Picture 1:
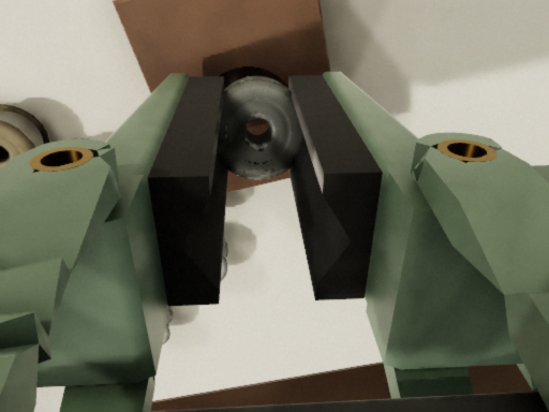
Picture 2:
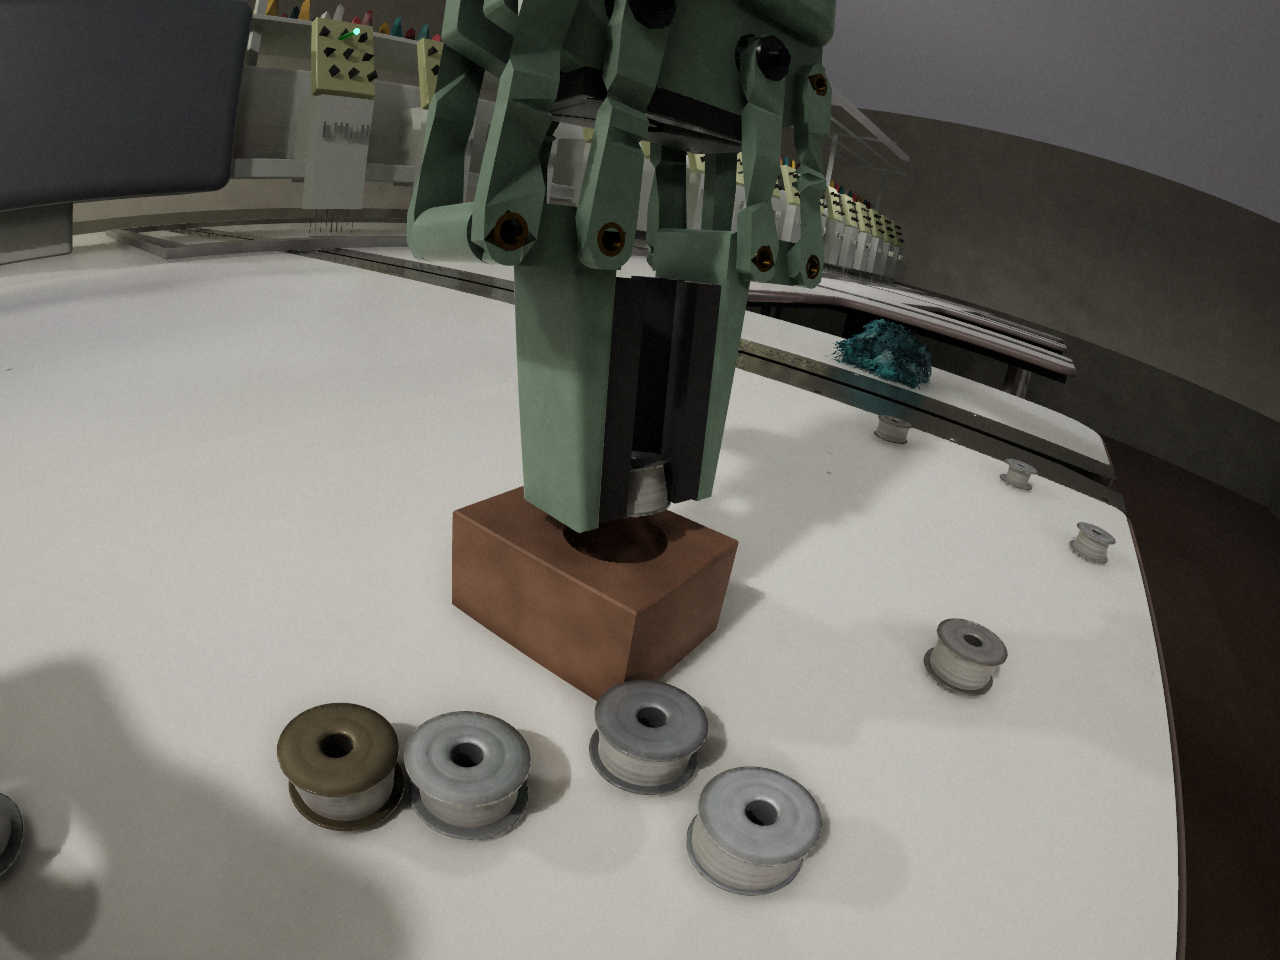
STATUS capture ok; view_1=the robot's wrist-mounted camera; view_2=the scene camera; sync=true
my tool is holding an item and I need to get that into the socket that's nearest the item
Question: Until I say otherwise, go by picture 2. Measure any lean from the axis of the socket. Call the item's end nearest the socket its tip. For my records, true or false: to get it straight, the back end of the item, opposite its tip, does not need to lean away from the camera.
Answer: True
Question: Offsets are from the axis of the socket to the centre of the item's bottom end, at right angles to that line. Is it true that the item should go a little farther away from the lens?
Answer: No
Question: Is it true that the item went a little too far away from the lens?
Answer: Yes
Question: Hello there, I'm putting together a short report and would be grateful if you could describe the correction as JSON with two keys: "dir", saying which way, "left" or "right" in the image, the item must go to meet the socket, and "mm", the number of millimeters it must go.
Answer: {"dir": "left", "mm": 0.8}
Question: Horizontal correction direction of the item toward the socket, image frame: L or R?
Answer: L
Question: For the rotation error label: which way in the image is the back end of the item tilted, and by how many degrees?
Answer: Left, 11.1°
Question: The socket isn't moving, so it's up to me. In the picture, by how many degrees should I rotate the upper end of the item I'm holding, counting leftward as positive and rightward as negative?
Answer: -11.1°
